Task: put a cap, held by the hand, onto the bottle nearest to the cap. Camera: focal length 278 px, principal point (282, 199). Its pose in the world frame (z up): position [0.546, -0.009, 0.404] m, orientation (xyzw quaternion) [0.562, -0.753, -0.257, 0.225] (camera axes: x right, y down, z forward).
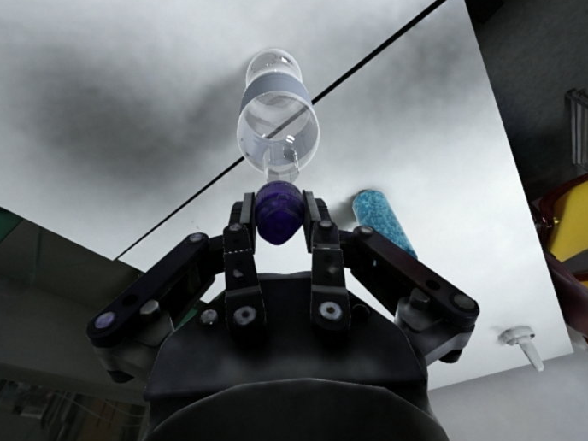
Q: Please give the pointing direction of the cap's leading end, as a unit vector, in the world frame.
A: [-0.19, 0.04, -0.98]
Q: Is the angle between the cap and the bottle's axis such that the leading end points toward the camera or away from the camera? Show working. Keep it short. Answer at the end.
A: Leading end at (278, 203)
20 mm back along its center line: (279, 219)
If it were straight, that would be at (280, 225)
The difference has a component of 4.7 px toward the camera
At about 1.22 px/mm, that's 4.7 / 1.22 = 3.9 mm
Its tail end leans asin(3.9 / 20) = 11° that way, so its leading end points away from the camera
So: away
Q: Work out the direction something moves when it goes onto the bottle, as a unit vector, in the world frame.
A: [0.00, 0.00, -1.00]
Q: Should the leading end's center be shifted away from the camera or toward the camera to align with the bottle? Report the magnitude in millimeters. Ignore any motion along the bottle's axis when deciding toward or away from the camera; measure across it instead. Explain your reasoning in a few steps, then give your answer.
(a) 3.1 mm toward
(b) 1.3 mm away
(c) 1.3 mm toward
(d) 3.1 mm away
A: Leading end at (278, 203), bottle at (280, 172)
Gap along the axis ≈ 29.9 mm
Pushed straight on, it lands at (277, 176)
Its miss has a component of 3.5 px away from the camera
Scale that way ≈ 1.14 px/mm
Offset = 3.5 / 1.14 = 3.1 mm
So: a
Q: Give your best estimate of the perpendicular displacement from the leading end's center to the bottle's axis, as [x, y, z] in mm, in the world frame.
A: [2.4, -3.4, 0.0]
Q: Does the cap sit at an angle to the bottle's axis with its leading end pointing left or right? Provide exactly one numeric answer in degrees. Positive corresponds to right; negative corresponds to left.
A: 0
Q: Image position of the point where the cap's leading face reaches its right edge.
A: (303, 201)
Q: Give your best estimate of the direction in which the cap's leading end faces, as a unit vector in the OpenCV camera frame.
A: [-0.04, -0.48, 0.88]
